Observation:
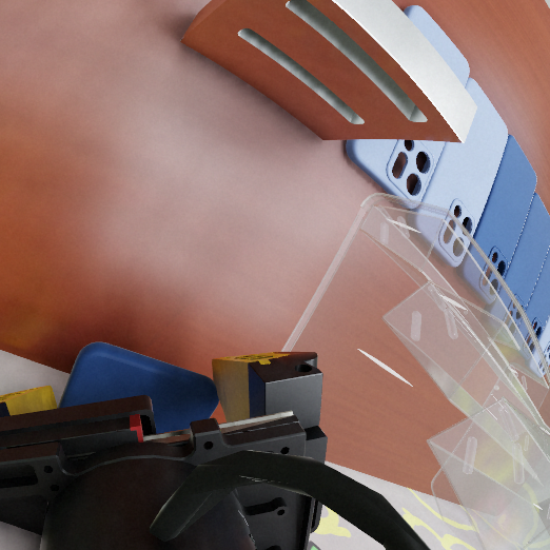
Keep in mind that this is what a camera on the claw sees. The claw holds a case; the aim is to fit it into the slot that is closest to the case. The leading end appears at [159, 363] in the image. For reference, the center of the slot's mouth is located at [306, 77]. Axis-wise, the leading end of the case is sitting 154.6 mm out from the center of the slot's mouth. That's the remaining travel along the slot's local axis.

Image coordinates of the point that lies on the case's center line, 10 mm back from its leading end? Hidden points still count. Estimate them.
[151, 380]

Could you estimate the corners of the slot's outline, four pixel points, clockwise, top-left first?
[235, 33], [247, 26], [366, 123], [352, 124]

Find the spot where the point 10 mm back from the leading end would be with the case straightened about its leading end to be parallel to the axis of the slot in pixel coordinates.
[150, 381]

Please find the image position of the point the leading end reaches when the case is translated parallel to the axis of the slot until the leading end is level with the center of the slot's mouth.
[311, 77]

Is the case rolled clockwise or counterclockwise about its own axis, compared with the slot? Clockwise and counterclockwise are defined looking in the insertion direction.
counterclockwise

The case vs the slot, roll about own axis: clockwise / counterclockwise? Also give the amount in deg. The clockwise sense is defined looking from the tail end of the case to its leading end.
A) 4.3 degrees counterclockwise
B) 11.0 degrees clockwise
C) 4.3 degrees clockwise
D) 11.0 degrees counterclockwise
A

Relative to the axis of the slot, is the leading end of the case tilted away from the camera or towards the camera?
towards

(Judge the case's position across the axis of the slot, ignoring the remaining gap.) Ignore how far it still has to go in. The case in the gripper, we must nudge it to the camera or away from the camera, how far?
Away from the camera, 2.3 mm.

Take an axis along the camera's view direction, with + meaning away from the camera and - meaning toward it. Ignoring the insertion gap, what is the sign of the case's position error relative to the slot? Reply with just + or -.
-
